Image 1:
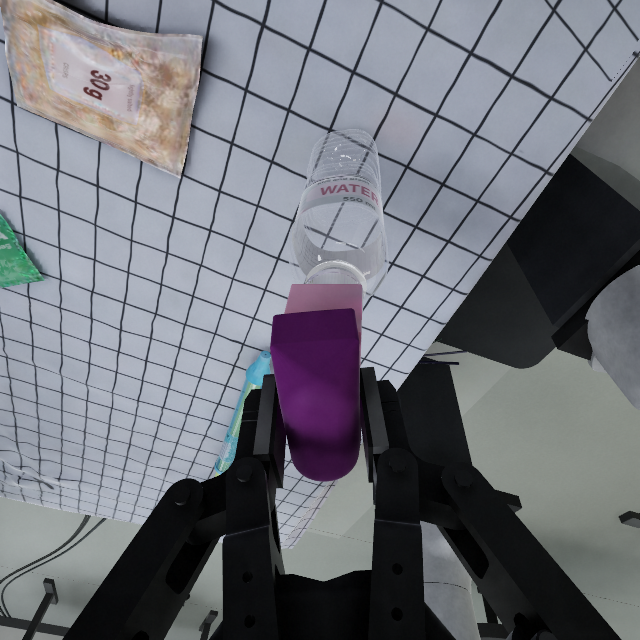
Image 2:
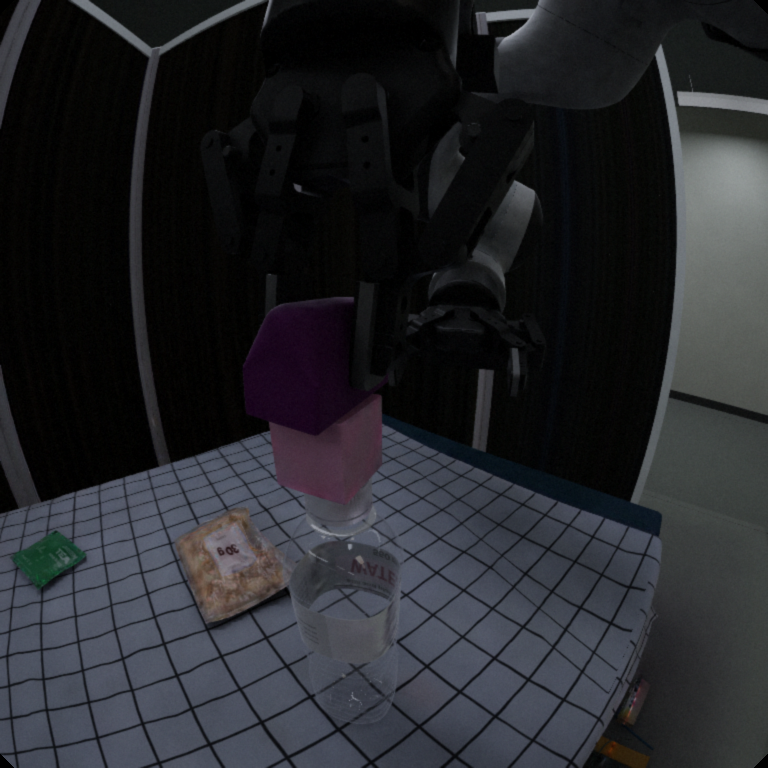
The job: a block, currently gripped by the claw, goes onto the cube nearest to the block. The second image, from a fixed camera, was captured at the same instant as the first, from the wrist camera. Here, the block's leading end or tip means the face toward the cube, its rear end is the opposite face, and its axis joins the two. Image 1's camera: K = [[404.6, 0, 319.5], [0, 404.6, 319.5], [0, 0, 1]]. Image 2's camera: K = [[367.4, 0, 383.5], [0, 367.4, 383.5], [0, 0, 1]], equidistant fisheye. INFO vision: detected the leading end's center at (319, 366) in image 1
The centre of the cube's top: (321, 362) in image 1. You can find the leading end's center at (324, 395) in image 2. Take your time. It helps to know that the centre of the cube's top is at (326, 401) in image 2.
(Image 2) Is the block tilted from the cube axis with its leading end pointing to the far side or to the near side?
Far side
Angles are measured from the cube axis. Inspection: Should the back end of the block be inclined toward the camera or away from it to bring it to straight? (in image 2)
The back end should be inclined 4° away from the camera.
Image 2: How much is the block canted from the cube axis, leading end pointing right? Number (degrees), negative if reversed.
-4
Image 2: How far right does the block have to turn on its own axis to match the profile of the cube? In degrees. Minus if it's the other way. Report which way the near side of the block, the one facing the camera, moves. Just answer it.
-2
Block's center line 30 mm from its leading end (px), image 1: (321, 427)
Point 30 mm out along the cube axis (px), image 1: (315, 421)
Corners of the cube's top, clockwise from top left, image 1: (277, 330), (362, 332), (360, 391), (286, 389)
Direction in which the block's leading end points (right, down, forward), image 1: [-0.02, -0.65, 0.76]
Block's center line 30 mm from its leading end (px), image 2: (327, 321)
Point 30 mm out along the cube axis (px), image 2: (323, 326)
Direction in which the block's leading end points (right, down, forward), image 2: [-0.09, 0.94, 0.34]
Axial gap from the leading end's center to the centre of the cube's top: 2.2 mm
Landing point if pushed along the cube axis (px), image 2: (324, 401)
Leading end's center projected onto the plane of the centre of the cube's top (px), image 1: (319, 363)
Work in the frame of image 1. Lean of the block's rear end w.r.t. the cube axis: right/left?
Right
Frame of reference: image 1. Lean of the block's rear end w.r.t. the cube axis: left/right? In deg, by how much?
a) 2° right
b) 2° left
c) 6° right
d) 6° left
c
